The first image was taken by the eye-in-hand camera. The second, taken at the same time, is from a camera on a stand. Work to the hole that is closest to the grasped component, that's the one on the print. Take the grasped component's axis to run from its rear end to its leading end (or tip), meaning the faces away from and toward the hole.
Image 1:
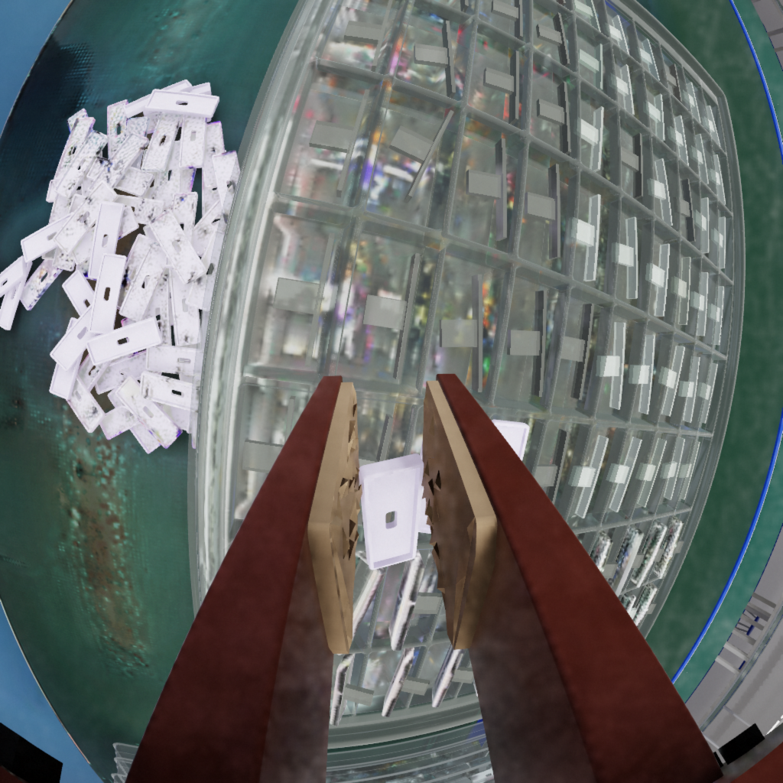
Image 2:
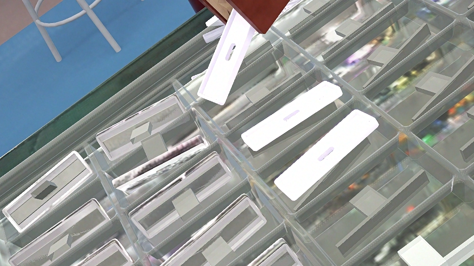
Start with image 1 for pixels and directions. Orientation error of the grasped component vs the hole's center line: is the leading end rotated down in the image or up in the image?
up
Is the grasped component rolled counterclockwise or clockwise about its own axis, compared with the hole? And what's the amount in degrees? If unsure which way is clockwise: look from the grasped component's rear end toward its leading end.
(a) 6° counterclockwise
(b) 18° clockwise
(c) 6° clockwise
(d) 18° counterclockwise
d
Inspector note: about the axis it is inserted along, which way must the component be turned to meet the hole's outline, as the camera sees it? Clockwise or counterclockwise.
clockwise
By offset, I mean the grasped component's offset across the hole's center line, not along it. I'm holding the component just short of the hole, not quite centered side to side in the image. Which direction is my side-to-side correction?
Leftward.
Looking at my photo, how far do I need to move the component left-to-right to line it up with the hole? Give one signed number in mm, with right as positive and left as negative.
-1 mm
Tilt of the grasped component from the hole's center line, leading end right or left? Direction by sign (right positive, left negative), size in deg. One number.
-1
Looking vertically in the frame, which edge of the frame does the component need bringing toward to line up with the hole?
The top edge
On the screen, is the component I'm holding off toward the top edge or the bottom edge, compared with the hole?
bottom
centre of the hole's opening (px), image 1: (361, 477)
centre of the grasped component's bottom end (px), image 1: (389, 514)
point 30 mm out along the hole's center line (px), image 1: (400, 534)
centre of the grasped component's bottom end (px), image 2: (233, 53)
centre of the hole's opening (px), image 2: (254, 86)
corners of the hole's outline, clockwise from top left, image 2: (198, 105), (284, 41), (315, 65), (222, 134)
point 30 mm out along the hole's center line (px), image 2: (221, 25)
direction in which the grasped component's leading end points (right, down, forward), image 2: [0.64, 0.26, 0.72]
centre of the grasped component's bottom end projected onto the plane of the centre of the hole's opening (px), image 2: (254, 90)
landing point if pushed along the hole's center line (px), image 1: (366, 482)
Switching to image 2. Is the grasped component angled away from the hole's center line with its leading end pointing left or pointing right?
right
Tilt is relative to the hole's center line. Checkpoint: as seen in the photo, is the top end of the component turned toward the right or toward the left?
left
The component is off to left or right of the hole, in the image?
Left
